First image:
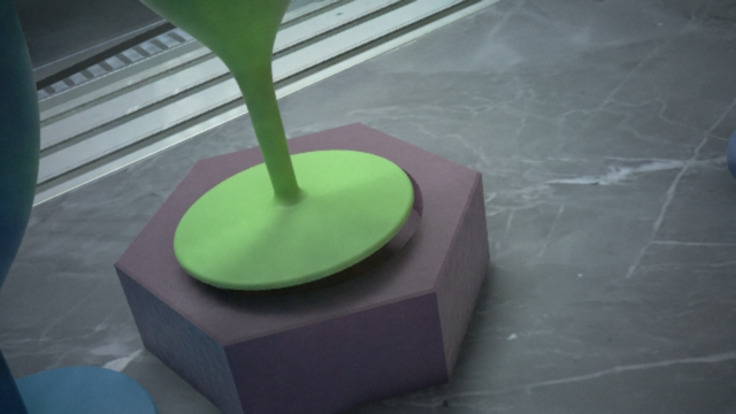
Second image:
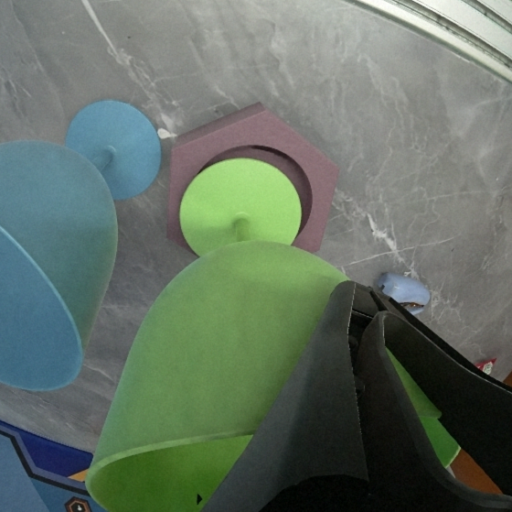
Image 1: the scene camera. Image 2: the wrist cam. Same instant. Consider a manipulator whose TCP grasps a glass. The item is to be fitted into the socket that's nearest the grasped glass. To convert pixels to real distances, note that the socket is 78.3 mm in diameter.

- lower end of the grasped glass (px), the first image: [293, 216]
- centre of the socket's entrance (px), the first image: [300, 216]
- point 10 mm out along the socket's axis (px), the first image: [294, 190]
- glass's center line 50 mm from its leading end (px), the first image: [251, 68]
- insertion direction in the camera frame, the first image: [0.15, 0.82, 0.56]
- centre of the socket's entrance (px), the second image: [251, 205]
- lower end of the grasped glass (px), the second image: [240, 217]
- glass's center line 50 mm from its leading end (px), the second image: [246, 258]
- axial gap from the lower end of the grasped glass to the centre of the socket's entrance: 5.9 mm
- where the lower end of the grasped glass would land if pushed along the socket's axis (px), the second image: [240, 213]
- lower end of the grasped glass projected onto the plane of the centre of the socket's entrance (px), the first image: [297, 231]

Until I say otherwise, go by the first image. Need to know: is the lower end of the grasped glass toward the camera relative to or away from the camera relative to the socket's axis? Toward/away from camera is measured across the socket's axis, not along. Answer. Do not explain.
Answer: toward

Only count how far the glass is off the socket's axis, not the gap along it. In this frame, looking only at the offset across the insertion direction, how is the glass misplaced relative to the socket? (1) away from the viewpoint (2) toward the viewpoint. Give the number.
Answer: 2

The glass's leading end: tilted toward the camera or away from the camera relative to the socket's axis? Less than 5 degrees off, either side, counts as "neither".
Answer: neither

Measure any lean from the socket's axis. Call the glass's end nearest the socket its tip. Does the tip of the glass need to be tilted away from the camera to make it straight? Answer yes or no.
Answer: yes

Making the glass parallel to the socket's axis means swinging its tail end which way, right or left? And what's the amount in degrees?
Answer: right, 3 degrees

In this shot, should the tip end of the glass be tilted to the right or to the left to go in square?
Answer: It should be tilted to the left.
